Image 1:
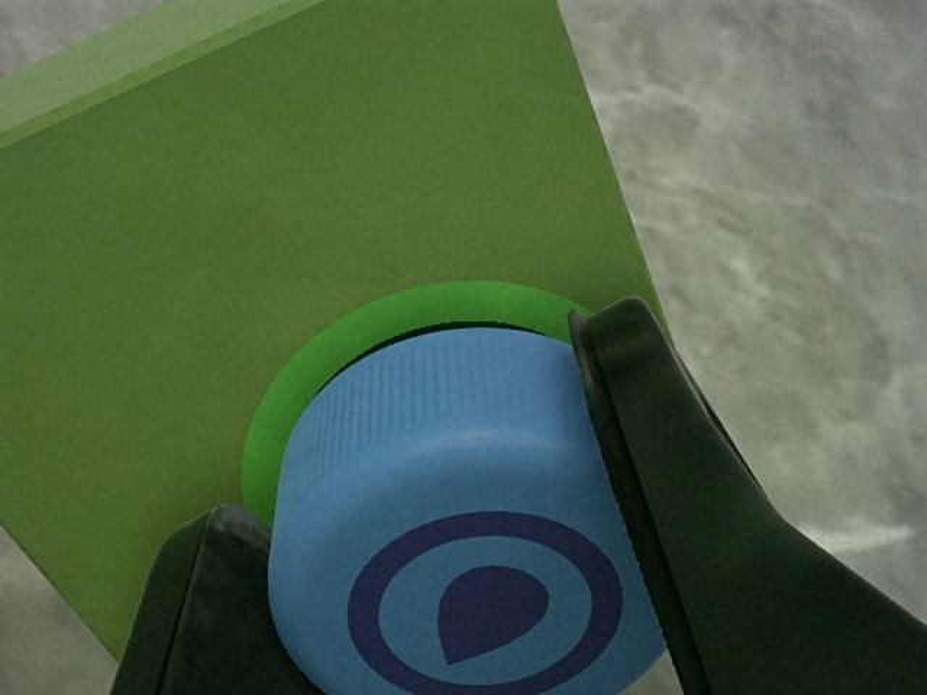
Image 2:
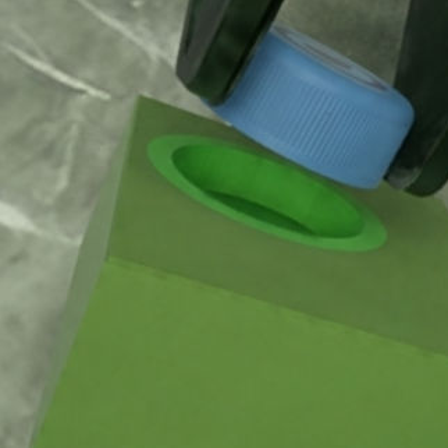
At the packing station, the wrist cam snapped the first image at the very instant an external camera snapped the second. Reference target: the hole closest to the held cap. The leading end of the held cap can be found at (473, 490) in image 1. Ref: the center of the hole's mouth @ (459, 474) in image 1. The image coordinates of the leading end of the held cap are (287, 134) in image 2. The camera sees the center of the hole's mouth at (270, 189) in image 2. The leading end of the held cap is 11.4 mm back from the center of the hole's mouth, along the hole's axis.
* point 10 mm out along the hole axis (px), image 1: (476, 538)
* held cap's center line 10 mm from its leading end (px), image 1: (482, 575)
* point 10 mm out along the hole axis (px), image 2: (292, 135)
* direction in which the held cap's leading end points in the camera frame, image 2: [-0.50, 0.86, 0.12]
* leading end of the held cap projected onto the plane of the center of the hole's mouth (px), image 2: (261, 198)
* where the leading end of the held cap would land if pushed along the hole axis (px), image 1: (454, 420)
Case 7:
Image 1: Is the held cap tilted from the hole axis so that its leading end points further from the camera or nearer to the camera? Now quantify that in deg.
3 degrees nearer
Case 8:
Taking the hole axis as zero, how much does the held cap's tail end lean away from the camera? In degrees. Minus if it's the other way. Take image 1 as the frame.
3
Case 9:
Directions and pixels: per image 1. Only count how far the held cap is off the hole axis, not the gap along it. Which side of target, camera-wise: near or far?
Near.
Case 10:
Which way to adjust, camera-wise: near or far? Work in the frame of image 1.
Far.
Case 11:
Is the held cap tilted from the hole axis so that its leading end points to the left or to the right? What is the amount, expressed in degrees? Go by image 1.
7 degrees right
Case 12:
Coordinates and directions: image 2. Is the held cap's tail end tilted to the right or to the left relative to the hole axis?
right
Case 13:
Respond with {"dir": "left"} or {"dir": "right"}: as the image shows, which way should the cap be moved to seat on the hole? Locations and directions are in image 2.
{"dir": "right"}
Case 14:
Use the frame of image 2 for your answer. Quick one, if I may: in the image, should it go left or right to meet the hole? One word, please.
right
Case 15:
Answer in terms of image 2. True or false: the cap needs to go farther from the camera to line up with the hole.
True
